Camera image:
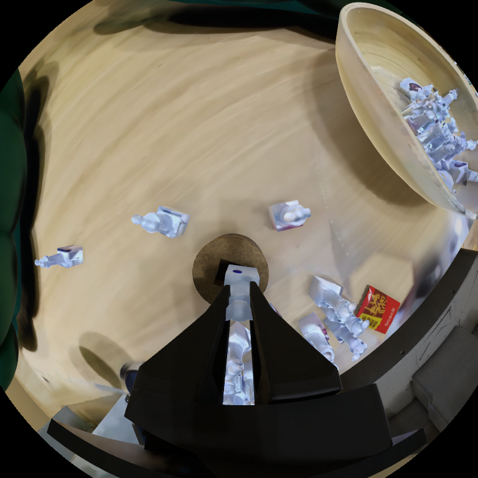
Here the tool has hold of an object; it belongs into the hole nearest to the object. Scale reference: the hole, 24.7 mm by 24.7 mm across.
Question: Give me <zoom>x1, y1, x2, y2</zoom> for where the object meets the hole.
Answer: <zoom>180, 230, 300, 350</zoom>
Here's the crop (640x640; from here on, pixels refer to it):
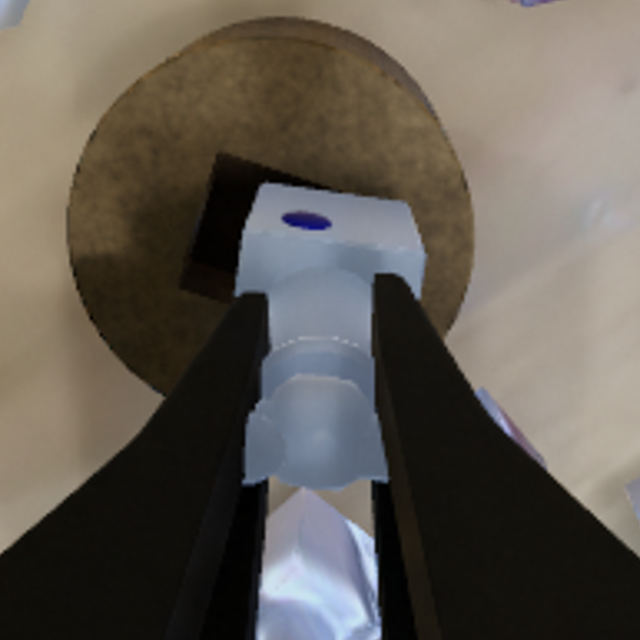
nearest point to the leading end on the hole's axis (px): [266, 247]
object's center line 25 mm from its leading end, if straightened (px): [320, 318]
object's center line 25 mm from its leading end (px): [323, 309]
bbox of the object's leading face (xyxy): [242, 180, 409, 342]
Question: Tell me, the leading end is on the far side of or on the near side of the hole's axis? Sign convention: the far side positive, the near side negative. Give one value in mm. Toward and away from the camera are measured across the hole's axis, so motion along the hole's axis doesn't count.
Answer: +1.1
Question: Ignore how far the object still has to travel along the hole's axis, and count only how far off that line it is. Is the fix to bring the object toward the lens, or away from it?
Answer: Toward the lens, 1.1 mm.
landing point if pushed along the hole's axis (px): [325, 260]
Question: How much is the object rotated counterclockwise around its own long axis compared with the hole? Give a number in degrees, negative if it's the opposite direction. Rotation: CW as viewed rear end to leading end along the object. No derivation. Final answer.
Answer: +10
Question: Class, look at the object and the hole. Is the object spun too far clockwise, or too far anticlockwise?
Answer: anticlockwise
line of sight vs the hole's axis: 18°
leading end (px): [325, 263]
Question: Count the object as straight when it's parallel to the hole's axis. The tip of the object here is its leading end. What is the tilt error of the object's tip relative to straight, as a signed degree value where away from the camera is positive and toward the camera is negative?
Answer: +3°
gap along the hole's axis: 1.8 mm
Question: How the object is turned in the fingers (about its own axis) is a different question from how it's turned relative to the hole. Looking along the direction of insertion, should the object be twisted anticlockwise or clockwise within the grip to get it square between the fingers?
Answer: anticlockwise
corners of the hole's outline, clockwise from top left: [218, 149], [363, 198], [315, 333], [174, 286]
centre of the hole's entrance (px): [267, 244]
